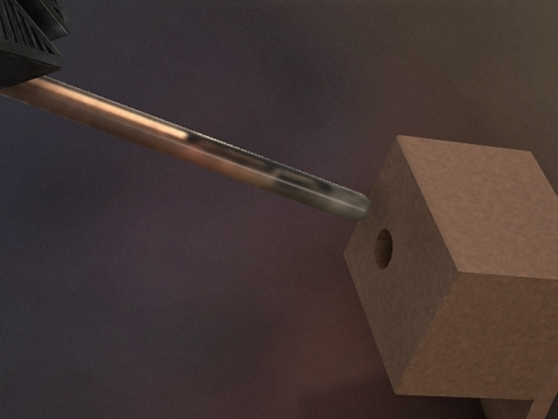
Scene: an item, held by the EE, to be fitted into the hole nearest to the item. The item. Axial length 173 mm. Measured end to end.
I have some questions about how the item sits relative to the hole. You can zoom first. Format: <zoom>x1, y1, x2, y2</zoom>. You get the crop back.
<zoom>280, 120, 480, 320</zoom>
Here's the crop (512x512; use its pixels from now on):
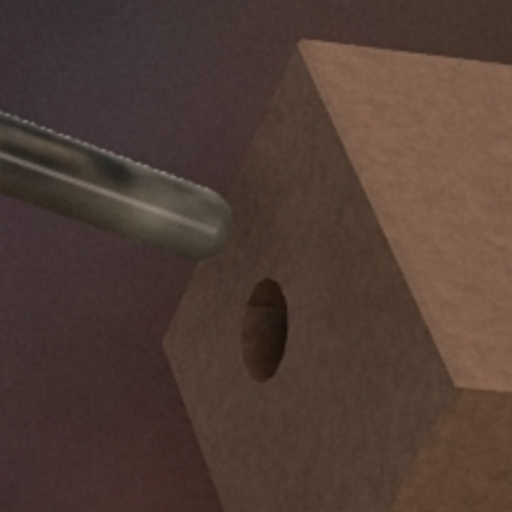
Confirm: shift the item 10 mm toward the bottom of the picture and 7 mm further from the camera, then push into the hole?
Not yet. Tilt the item's back end 13° toward the bottom of the picture, pivoting on its leading end. Then make that move, and guide it straight in.
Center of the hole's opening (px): (264, 330)
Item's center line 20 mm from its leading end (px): (46, 169)
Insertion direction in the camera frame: [0.93, 0.09, 0.35]
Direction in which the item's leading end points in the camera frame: [0.88, 0.31, 0.37]
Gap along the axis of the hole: 9 mm
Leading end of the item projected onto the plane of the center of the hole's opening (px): (301, 240)
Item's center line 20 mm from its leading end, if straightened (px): (34, 214)
